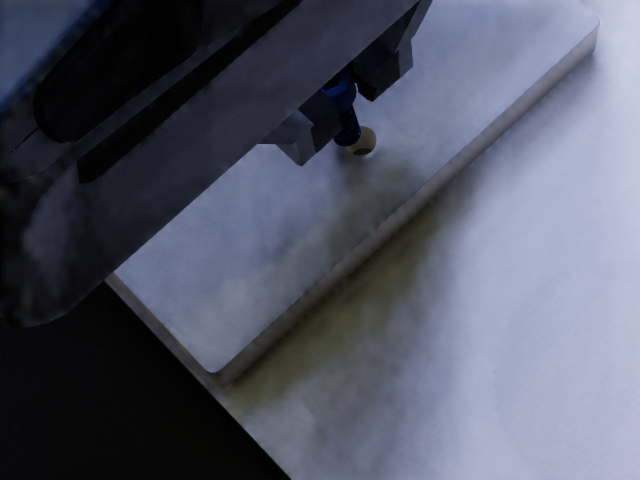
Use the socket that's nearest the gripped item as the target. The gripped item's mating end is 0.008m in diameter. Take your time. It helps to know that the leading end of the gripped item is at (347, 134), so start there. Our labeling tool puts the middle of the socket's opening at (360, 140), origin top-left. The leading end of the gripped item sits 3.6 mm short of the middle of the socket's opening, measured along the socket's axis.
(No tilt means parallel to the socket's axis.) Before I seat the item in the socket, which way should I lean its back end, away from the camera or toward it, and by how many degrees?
Toward the camera, by 6 degrees.

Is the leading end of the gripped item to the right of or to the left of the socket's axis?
left

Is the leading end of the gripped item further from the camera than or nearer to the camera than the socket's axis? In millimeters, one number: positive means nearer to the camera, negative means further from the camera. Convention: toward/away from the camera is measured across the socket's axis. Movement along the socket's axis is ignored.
-1

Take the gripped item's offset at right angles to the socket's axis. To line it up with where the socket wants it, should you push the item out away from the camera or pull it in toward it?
Pull in

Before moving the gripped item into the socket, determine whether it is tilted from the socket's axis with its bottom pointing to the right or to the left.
right

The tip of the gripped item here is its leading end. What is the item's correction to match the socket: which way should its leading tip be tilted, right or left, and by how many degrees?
Left, 5 degrees

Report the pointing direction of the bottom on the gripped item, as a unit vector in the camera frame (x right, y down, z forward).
[0.20, 0.46, 0.87]

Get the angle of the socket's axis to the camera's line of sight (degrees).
27

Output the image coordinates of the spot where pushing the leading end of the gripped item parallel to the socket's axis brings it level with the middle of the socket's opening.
(348, 140)

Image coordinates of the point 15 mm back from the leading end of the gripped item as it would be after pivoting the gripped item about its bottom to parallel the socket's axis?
(342, 109)
